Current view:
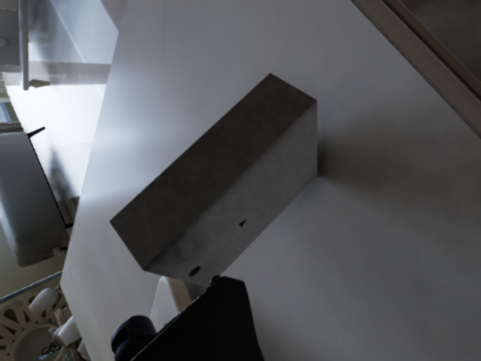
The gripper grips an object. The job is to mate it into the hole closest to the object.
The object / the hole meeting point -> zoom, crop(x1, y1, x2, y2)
crop(150, 220, 250, 320)
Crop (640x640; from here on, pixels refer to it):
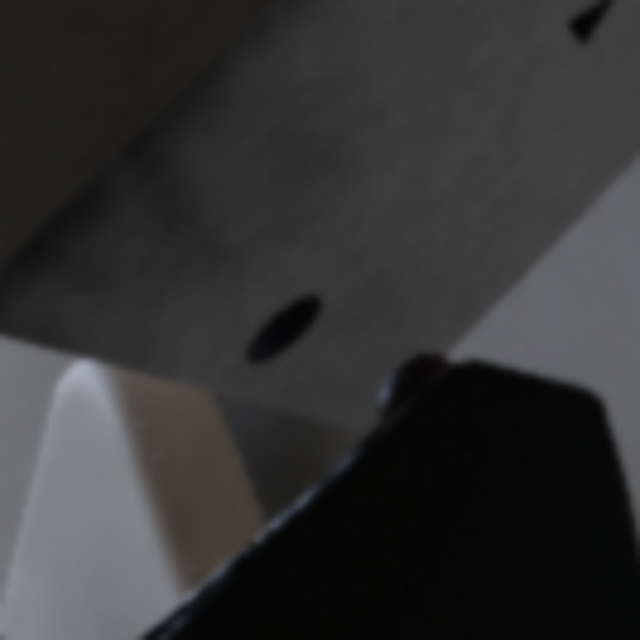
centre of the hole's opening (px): [284, 329]
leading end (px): [400, 373]
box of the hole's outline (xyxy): [246, 295, 320, 364]
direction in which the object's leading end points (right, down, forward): [-0.68, -0.64, 0.34]
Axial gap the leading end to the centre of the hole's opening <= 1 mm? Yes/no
no
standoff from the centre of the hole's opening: 9.5 mm
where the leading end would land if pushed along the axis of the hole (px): [322, 279]
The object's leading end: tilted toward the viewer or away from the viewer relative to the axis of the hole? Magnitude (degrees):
toward, 8 deg
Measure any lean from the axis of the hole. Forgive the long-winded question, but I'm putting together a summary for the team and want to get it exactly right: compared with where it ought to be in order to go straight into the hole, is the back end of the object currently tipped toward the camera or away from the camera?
Away
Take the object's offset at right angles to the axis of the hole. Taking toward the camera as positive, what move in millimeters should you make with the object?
-2.4 mm
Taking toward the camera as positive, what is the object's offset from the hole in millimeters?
2.4 mm
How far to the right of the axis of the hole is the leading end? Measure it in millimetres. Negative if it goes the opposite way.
4.5
